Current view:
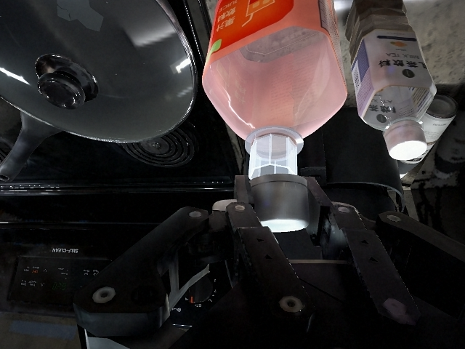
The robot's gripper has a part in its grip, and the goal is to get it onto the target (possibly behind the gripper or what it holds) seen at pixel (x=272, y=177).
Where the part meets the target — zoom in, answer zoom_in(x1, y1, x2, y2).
zoom_in(220, 150, 330, 260)
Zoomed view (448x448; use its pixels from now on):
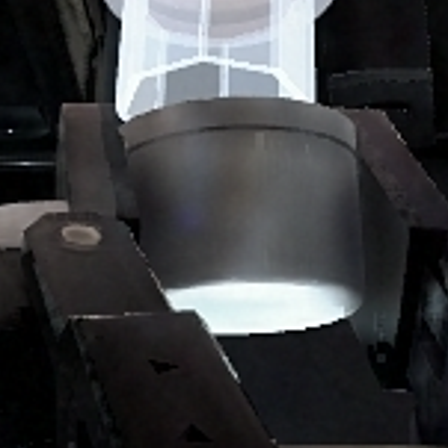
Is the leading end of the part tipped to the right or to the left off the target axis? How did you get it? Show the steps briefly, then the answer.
Leading end at (230, 137)
20 mm back along its center line: (239, 285)
If it were straight, that would be at (228, 276)
The difference has a component of 12.2 px to the right
At about 8.14 px/mm, that's 12.2 / 8.14 = 1.5 mm
Its rear end leans asin(1.5 / 20) = 4° that way, so its leading end points to the left
Answer: Left
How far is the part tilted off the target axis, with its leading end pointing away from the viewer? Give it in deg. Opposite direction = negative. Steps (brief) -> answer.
If it were straight, the part would be seen about 59° from end-on
It's seen about 69° from end-on
Its rear end leans 69 - 59 = 10° away from the viewer, so its leading end points toward the viewer
Answer: -10
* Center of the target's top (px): (211, 111)
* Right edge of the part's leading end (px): (354, 131)
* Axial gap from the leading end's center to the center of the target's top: 3.9 mm
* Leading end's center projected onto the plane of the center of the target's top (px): (230, 112)
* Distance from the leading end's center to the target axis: 2.5 mm
